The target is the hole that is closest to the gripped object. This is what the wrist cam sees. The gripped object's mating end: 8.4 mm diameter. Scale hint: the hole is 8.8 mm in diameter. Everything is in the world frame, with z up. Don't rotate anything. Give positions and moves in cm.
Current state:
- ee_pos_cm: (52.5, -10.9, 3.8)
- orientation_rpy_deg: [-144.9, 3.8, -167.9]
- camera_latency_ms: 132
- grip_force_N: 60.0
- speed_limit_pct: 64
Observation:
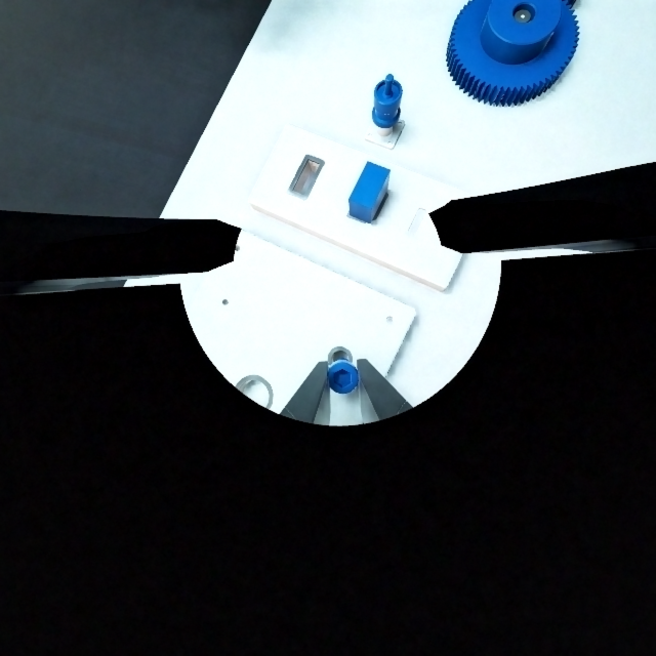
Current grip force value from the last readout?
60.0 N
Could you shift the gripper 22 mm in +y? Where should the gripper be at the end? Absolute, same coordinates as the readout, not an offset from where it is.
(52.5, -8.7, 3.8)
